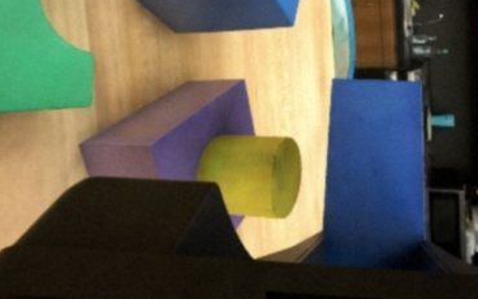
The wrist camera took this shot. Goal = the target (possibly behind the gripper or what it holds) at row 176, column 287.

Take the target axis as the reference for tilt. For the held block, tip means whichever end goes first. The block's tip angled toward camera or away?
toward
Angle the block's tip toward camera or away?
away
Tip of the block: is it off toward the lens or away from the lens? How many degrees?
Toward the lens, 12°
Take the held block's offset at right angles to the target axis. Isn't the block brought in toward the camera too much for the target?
Yes
